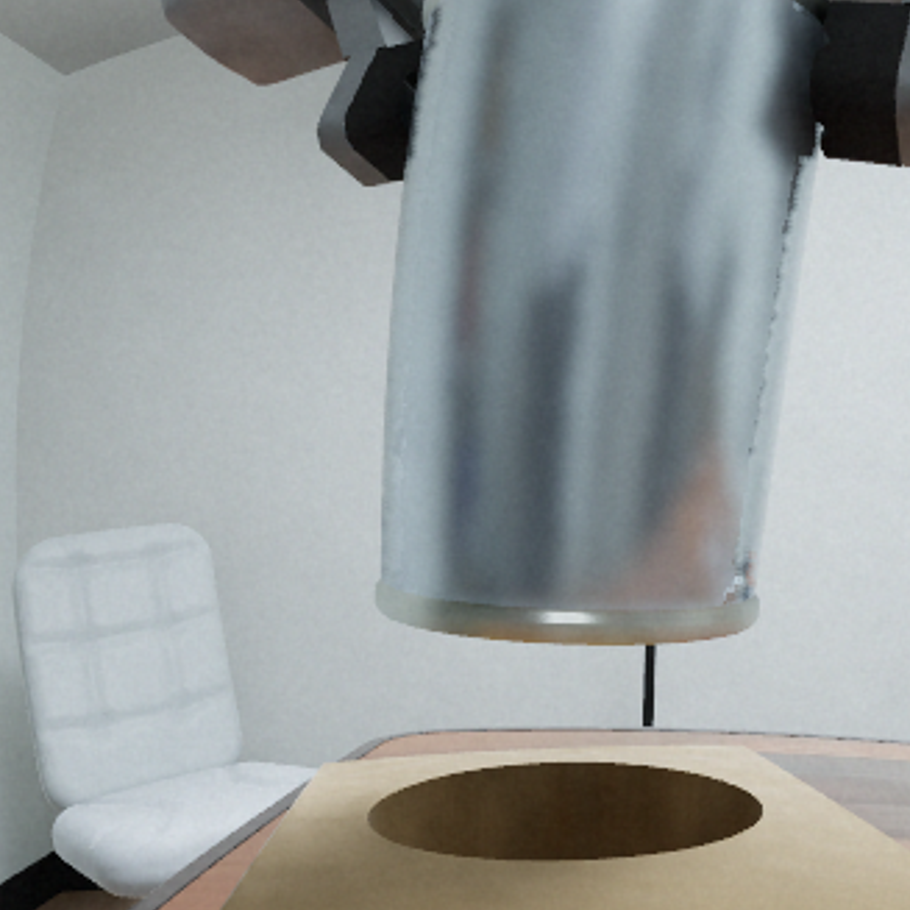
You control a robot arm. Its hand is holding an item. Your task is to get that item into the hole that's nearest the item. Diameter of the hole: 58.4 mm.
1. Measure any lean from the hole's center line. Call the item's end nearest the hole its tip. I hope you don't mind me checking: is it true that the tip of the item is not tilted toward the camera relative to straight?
Yes

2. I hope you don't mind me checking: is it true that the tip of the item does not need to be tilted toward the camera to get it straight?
No

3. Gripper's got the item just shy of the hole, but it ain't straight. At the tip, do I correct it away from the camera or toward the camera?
Toward

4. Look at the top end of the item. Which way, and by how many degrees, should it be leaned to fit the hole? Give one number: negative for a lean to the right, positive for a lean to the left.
+2.7°

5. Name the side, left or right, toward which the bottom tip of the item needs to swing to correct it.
right

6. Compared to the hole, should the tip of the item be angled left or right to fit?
Right.
